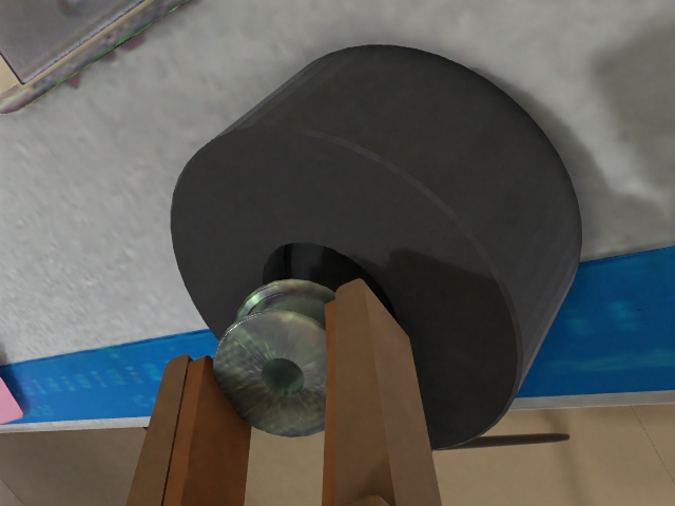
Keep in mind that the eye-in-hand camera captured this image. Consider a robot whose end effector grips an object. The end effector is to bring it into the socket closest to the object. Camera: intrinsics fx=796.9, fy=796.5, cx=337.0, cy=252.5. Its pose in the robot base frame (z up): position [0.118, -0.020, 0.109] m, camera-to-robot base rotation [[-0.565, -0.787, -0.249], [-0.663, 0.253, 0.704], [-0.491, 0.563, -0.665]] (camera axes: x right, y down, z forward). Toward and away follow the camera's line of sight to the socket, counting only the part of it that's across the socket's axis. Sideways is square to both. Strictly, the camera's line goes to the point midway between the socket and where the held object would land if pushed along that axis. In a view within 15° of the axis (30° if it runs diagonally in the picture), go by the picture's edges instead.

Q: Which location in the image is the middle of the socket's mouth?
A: (328, 307)
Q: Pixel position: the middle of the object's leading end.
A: (299, 339)
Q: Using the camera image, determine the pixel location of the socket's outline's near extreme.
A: (361, 266)
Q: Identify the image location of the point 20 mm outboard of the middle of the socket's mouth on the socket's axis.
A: (258, 392)
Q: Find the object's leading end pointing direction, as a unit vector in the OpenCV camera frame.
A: [0.18, -0.40, 0.90]
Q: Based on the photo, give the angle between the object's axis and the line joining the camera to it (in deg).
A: 33 deg
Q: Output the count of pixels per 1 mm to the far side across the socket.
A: 3.9
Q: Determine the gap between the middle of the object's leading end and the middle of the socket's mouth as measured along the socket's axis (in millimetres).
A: 8.8 mm
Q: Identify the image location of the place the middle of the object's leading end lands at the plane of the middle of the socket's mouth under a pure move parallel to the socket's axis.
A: (328, 304)
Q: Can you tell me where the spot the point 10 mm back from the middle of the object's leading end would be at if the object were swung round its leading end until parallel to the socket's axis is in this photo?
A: (263, 383)
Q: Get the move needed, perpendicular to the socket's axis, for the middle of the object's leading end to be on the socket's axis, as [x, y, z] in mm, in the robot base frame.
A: [-0.5, 0.5, 0.0]
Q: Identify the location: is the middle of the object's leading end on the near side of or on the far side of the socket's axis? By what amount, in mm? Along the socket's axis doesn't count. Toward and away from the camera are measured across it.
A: near side, 0.7 mm
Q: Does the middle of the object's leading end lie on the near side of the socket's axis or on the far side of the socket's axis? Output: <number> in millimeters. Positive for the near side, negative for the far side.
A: +0.7
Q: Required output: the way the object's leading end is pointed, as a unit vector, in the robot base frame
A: [-0.01, 0.41, -0.91]
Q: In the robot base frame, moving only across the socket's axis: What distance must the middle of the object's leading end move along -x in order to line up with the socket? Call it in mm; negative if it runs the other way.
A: +0.5
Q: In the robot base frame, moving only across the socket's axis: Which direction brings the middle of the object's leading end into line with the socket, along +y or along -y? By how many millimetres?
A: +y, 0.5 mm
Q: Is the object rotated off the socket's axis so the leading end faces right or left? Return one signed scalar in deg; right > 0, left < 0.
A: -8
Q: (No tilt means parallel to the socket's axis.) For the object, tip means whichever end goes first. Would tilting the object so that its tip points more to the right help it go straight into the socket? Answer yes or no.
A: yes
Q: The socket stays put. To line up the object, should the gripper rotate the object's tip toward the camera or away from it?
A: Rotate the tip 23° toward the camera.
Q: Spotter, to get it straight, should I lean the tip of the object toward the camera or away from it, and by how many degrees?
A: Toward the camera, 23°
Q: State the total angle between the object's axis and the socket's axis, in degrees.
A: 24 deg
